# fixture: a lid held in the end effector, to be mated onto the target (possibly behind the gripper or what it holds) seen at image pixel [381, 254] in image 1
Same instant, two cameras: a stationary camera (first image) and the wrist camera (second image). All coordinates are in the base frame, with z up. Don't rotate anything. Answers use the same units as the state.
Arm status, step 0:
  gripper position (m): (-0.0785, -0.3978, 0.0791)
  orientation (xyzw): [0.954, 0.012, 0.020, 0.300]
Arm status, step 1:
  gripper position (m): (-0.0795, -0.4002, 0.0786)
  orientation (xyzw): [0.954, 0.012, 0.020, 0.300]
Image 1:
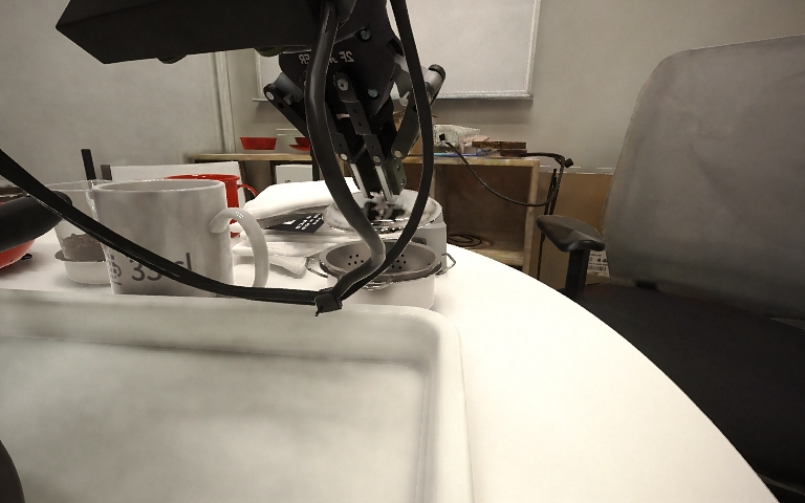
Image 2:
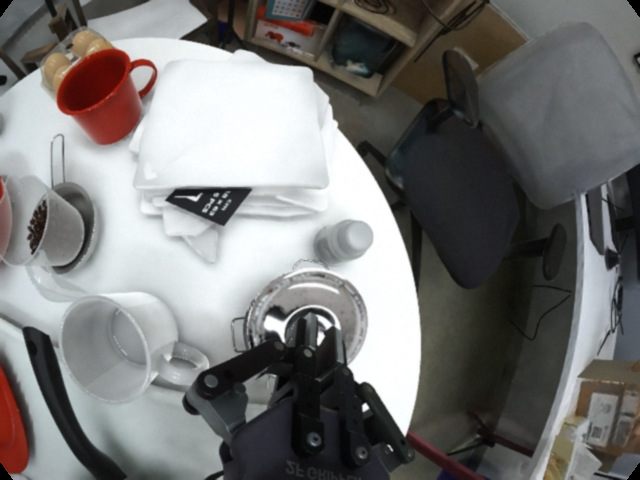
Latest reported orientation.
[0.954, 0.012, 0.020, 0.300]
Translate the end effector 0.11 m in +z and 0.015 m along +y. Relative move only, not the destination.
(0.0000, 0.0150, 0.1100)
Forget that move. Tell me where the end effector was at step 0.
(-0.0785, -0.3978, 0.0791)
